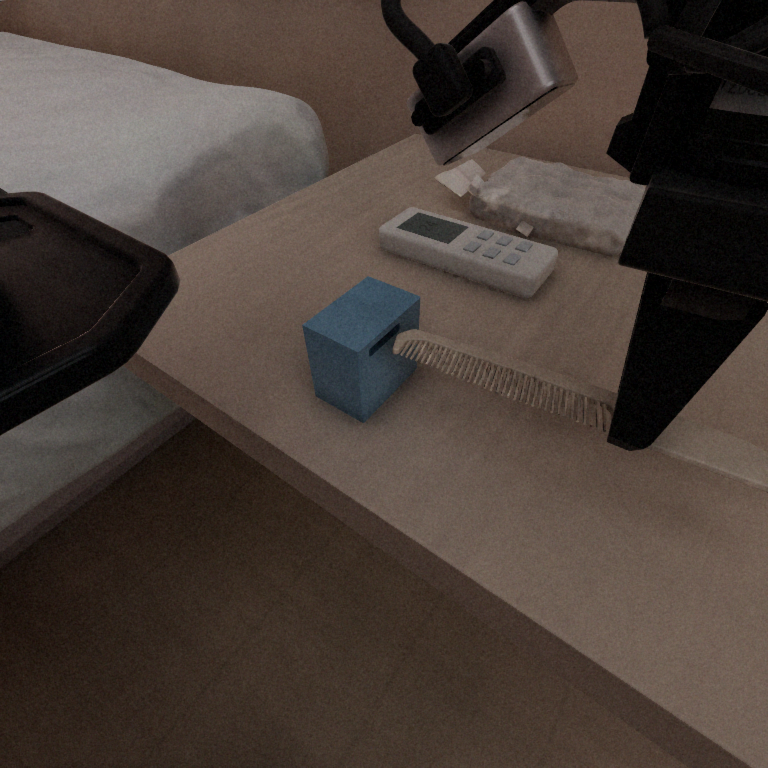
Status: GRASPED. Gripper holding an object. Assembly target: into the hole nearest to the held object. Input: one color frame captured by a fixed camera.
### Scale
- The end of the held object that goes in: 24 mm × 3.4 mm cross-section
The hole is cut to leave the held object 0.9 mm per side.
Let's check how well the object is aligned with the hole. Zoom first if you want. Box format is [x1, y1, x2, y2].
[340, 230, 600, 490]
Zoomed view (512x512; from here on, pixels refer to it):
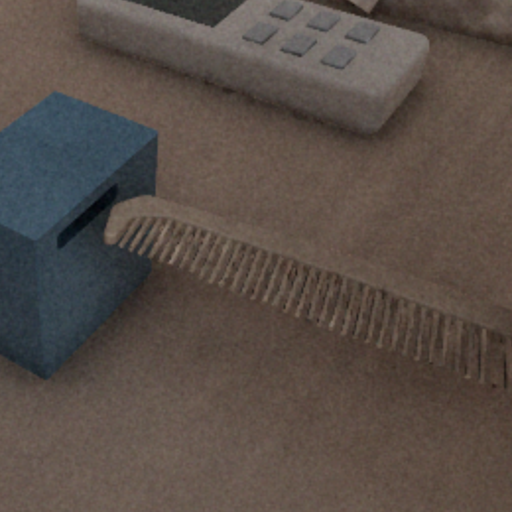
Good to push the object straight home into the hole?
Not yet. Tilt the object's tail end 4° down in the image and 5° towards the camera, pivoting on its leading end. Roll it 9° counterclockwise, as seen from its tail end. Shift the object 3.6 mm down in the image and 0.8 mm away from the camera. Then push it straight in.
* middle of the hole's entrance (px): [88, 215]
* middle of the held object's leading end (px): [111, 210]
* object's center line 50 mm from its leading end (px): [303, 280]
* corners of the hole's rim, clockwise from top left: [56, 235], [117, 181], [117, 197], [57, 252]
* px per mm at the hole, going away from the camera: 1.8
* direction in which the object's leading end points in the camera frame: [-0.87, -0.36, 0.35]
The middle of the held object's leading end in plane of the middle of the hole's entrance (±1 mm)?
no
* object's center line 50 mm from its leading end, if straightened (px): [294, 292]
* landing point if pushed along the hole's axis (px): [92, 202]
